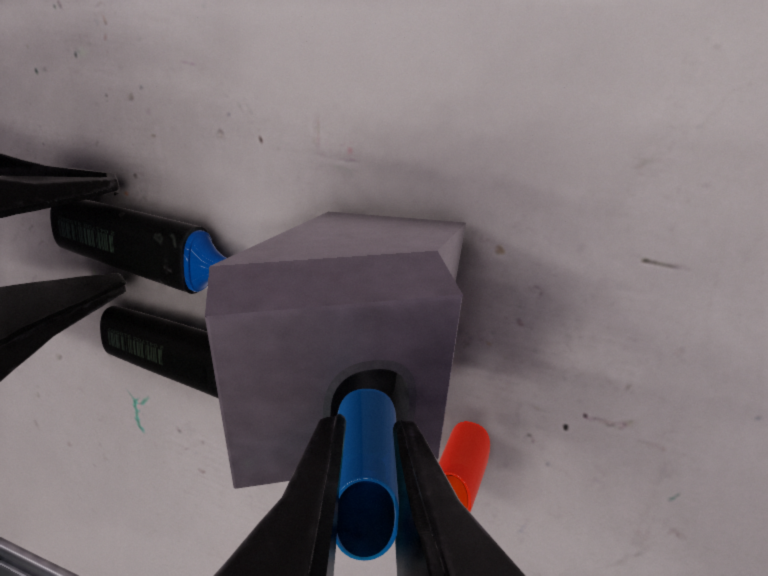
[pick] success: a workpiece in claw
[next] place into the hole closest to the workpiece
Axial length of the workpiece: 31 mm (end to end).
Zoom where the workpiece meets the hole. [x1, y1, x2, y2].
[260, 330, 490, 560]
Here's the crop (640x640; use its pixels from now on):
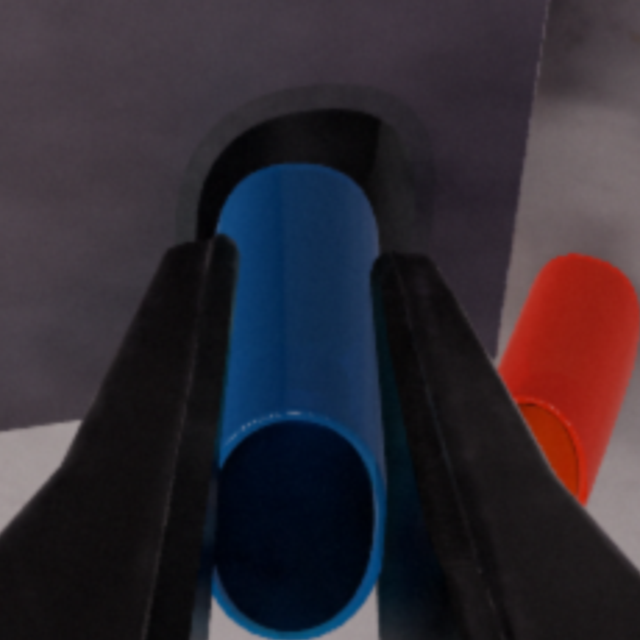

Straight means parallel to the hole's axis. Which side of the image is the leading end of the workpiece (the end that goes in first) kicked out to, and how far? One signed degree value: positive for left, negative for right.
-9°

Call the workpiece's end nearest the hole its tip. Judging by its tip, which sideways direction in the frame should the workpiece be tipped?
Left

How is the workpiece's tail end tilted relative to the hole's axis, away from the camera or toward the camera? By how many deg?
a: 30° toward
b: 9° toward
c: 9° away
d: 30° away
b

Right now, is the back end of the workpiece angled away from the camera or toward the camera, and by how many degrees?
Toward the camera, 9 degrees

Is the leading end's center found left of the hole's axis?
yes

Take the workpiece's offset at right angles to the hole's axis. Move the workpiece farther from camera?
No

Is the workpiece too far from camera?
Yes
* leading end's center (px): (295, 274)
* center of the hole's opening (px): (305, 234)
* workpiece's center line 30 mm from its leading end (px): (292, 525)
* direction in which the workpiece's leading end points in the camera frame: [-0.02, -0.44, 0.90]
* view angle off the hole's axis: 48°
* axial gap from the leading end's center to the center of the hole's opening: 3.5 mm
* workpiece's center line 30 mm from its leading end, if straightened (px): (361, 550)
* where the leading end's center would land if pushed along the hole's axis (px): (289, 248)
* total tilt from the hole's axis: 13°
